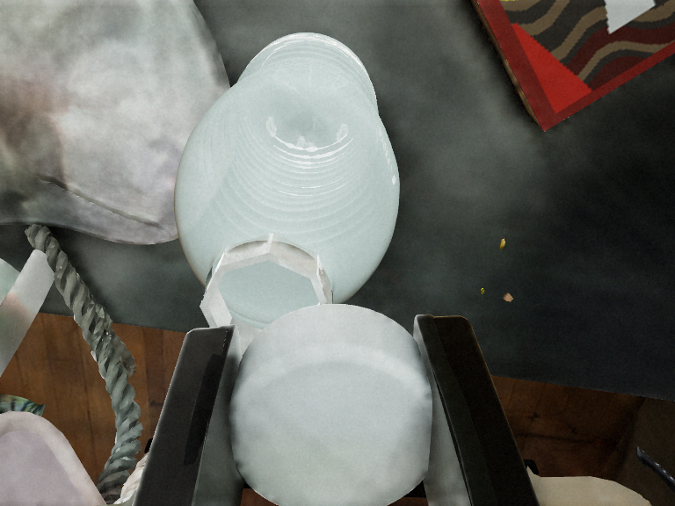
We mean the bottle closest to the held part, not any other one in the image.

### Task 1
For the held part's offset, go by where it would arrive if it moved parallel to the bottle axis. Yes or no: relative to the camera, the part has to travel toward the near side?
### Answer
No
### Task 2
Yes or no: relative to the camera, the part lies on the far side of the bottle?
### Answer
No
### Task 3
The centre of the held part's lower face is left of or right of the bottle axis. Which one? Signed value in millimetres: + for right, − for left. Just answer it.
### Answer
12
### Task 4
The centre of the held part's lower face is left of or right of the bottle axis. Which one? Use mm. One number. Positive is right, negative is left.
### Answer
12
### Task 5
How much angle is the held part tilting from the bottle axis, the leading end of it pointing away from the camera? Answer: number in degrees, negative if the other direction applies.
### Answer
4
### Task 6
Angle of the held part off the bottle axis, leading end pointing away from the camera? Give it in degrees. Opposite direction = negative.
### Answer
4
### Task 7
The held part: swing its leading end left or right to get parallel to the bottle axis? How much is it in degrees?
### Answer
0°
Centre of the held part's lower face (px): (333, 387)
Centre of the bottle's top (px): (266, 311)
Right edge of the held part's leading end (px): (428, 394)
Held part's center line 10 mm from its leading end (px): (335, 433)
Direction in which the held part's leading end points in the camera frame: [-0.03, -0.40, 0.92]
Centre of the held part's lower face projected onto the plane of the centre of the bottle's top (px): (332, 310)
